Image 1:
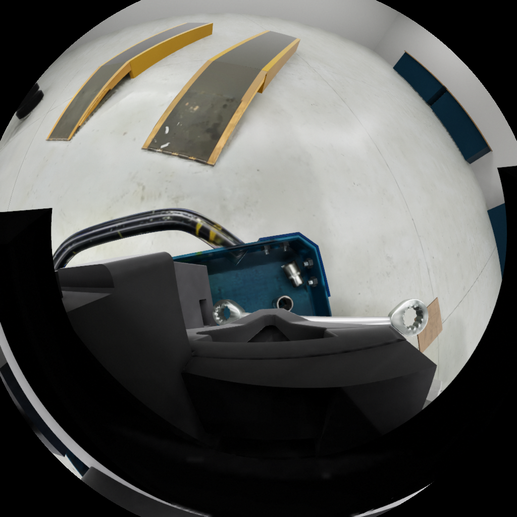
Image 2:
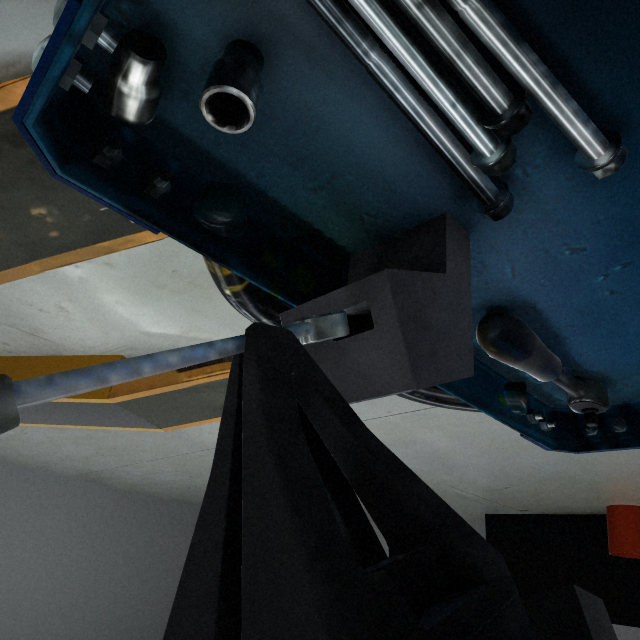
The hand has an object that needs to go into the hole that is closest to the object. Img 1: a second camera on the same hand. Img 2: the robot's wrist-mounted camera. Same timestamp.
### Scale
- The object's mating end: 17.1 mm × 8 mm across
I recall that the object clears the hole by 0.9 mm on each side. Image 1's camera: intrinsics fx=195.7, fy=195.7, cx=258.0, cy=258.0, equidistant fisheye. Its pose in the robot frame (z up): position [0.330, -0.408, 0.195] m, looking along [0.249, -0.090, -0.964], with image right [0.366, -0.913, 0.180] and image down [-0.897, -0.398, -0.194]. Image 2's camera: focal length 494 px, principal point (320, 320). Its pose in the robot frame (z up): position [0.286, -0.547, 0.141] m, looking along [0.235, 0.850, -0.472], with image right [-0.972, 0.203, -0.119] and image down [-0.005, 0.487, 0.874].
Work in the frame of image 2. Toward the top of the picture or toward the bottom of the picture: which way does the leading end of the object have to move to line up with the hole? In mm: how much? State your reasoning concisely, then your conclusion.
Leading end at (334, 323), hole at (350, 322)
Gap along the axis ≈ 8.4 mm
Pushed straight in, it lands at (349, 323)
Its miss has a component of 1.1 px toward the bottom of the picture
Scale that way ≈ 2.91 px/mm
Offset = 1.1 / 2.91 = 0.4 mm
Answer: up, 0.4 mm
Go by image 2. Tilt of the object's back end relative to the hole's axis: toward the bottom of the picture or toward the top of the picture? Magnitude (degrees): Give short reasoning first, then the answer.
Leading end at (334, 323)
50 mm back along its center line: (237, 346)
If it were straight, that would be at (207, 330)
The difference has a component of 17.0 px toward the bottom of the picture
At about 4.0 px/mm, that's 17.0 / 4.0 = 4.2 mm
Its back end leans asin(4.2 / 50) = 5° that way, so its leading end points toward the top of the picture
Answer: down, 5 degrees
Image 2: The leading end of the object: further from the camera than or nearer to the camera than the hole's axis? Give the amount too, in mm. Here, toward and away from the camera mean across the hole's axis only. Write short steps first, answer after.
Image 2: leading end at (334, 323), hole at (350, 322)
Image 1: leading end at (215, 311), hole at (205, 313)
Let g be the gap along the axis, d the offset away from image 2's camera, and s the offset downward in image 2
s ≈ 0.4 mm
In image 2 it looks 5.3 mm out along the axis: 0.63 g + 0.78 d = 5.3
In image 1 it looks -0.2 mm across the axis (down is positive): -0.99 d - 0.14 s = -0.2
Solving: g = 8.2 mm, d = 0.1 mm
Answer: further, 0.1 mm
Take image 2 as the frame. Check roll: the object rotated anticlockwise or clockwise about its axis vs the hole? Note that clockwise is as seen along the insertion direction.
clockwise
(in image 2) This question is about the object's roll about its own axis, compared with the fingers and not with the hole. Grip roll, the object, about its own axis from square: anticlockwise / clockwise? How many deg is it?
clockwise, 20 degrees
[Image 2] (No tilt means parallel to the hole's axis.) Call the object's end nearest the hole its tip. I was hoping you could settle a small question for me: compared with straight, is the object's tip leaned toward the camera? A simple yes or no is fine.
No
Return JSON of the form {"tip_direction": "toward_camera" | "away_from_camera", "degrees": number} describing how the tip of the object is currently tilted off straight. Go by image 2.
{"tip_direction": "away_from_camera", "degrees": 12}
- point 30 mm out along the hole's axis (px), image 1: (246, 307)
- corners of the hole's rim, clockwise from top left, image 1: (198, 300), (206, 298), (211, 324), (204, 327)
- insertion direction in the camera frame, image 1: [-0.94, 0.22, 0.25]
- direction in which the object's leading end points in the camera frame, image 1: [-0.92, 0.04, 0.40]
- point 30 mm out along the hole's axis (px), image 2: (287, 324)
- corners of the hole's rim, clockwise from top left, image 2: (327, 315), (367, 300), (374, 328), (333, 342)
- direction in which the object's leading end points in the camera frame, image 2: [0.49, -0.10, 0.86]
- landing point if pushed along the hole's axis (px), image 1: (205, 312)
